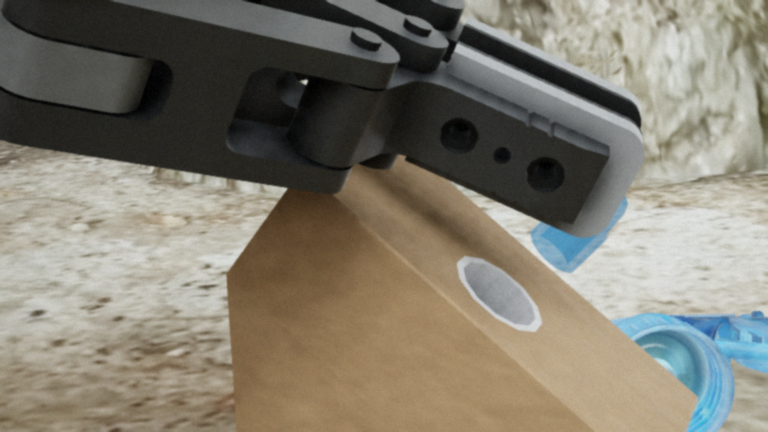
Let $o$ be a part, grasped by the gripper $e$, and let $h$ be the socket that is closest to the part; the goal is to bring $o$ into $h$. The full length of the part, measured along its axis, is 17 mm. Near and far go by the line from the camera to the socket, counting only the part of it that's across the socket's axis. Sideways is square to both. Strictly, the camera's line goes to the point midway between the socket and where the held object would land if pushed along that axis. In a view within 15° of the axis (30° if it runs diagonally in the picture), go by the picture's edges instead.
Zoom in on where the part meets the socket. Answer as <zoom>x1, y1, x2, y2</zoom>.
<zoom>400, 200, 590, 390</zoom>
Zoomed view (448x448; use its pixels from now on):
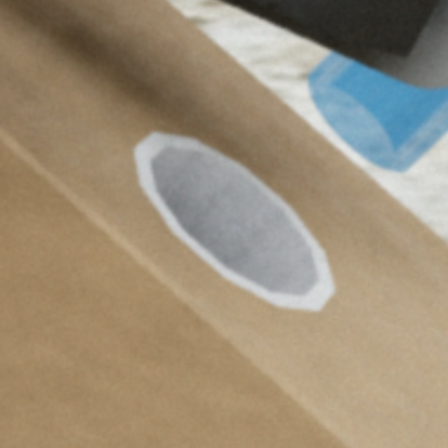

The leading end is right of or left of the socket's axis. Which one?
right

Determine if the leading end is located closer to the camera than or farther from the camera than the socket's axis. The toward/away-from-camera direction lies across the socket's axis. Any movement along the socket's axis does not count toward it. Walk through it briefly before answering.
Leading end at (357, 122), socket at (234, 219)
Gap along the axis ≈ 13.9 mm
Pushed straight in, it lands at (253, 242)
Its miss has a component of 4.9 px closer to the camera
Scale that way ≈ 4.81 px/mm
Offset = 4.9 / 4.81 = 1.0 mm
So: closer

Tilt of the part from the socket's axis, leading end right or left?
left
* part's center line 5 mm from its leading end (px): (399, 81)
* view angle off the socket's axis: 67 degrees
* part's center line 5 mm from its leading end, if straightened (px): (395, 78)
